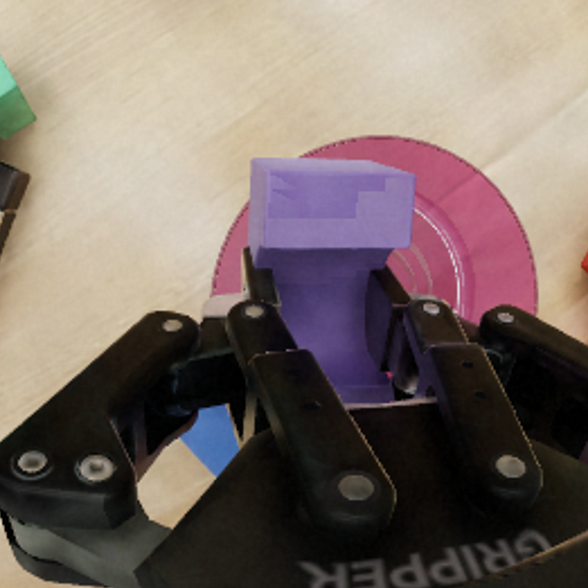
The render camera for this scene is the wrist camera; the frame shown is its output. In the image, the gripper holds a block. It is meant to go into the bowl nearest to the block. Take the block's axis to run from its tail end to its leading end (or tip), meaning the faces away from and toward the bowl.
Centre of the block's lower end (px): (305, 277)
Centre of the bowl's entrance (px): (383, 307)
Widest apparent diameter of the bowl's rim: 331 px
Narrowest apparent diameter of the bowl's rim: 316 px
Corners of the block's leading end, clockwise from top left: (250, 156), (369, 160), (350, 381), (241, 384)
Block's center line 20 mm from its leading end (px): (318, 298)
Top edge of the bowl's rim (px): (381, 137)
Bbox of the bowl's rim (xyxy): [213, 138, 535, 466]
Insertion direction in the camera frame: [0.09, 0.09, 0.99]

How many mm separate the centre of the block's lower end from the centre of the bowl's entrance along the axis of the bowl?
Hard to tell from nearly end-on: about 4 to 24 mm. A side view would help.
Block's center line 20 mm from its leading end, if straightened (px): (309, 282)
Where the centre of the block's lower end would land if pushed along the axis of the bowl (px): (302, 275)

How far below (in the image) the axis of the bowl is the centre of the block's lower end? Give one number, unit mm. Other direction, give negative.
-11.6

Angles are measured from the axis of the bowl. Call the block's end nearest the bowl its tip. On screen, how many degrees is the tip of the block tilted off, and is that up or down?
13°, up

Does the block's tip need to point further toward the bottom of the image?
Yes

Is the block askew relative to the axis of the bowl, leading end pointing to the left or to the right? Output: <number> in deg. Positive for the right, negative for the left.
-8
